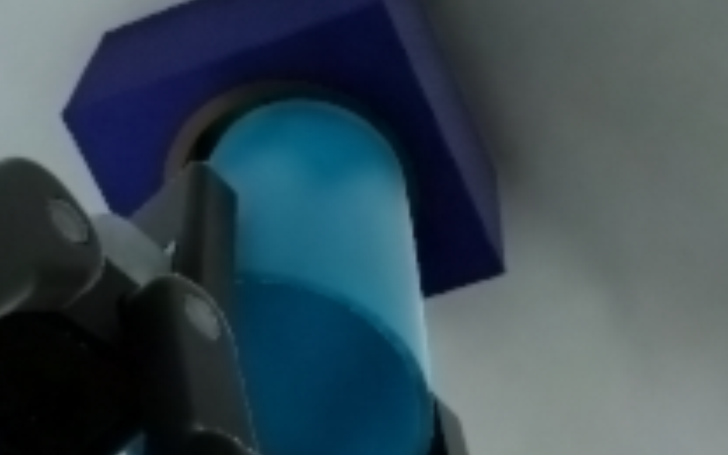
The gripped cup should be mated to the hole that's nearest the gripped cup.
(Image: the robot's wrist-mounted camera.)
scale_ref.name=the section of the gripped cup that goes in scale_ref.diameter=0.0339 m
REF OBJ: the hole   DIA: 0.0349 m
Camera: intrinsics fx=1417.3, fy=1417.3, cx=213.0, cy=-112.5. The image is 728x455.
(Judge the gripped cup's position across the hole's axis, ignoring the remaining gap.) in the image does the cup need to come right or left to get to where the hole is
left
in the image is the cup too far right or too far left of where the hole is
too far right
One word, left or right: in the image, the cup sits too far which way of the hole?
right
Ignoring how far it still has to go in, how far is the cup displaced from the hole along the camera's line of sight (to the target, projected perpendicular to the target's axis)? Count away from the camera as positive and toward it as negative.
-3 mm
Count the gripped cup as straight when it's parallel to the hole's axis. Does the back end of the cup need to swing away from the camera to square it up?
No
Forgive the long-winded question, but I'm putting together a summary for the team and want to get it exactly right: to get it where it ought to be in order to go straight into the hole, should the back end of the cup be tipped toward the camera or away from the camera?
Toward
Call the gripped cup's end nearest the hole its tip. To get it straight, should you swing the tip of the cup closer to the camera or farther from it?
farther
